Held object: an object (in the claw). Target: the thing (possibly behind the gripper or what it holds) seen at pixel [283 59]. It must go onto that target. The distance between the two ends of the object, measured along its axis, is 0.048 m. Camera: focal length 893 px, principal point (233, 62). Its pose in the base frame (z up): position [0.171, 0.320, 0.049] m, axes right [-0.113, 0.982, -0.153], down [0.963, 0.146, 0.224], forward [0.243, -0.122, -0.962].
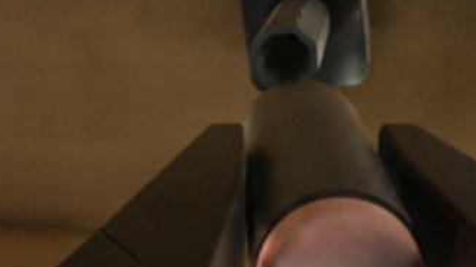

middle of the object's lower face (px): (301, 139)
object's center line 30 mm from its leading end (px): (323, 221)
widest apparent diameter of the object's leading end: 123 px
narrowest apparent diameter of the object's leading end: 117 px
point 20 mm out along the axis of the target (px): (270, 87)
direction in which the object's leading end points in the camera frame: [-0.01, -0.21, 0.98]
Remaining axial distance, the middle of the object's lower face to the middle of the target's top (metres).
Hard to tell when looking along the axis: roughly 0.0300 to 0.0470 m. A side view would settle it.
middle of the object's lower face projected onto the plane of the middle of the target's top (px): (317, 77)
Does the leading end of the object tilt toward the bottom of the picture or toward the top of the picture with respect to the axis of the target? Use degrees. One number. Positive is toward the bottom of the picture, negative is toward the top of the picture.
1
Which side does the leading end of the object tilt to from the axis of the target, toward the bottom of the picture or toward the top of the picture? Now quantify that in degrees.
down, 1 deg
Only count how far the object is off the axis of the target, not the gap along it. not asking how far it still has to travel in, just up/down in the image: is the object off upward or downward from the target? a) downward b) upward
a
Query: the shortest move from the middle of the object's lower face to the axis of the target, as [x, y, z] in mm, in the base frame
[-2.3, -6.4, 0.0]
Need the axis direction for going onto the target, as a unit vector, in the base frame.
[0.00, 0.00, -1.00]
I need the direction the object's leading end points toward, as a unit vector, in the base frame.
[0.04, -0.16, -0.99]
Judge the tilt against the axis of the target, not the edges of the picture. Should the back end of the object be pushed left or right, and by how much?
Left, 9°
